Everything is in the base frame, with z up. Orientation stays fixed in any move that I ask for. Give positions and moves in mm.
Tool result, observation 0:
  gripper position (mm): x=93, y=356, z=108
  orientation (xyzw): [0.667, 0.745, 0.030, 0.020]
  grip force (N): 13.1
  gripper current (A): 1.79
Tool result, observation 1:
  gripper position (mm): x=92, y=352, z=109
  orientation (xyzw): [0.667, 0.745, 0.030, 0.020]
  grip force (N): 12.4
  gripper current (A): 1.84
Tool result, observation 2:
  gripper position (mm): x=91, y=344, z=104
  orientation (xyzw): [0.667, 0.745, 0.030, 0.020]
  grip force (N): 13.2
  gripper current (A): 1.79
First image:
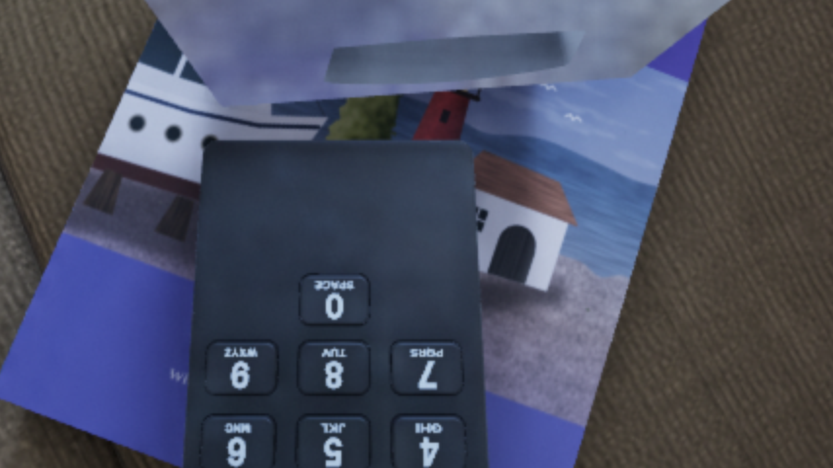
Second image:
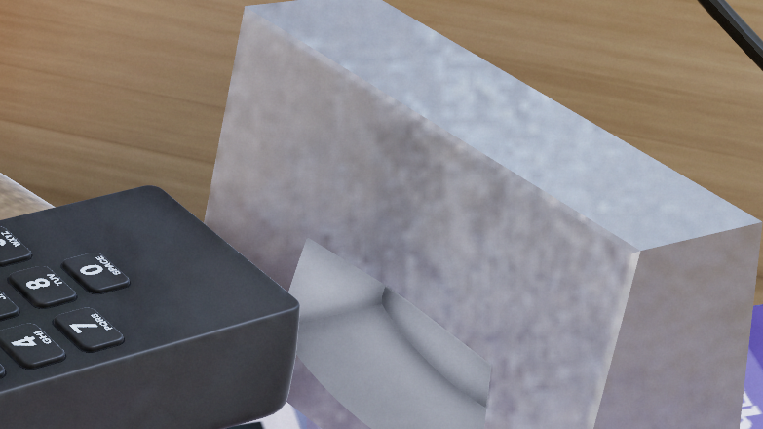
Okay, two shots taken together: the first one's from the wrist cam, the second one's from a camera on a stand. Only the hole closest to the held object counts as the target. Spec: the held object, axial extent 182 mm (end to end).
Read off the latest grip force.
13.2 N
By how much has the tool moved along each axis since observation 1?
x=-1, y=-8, z=-5
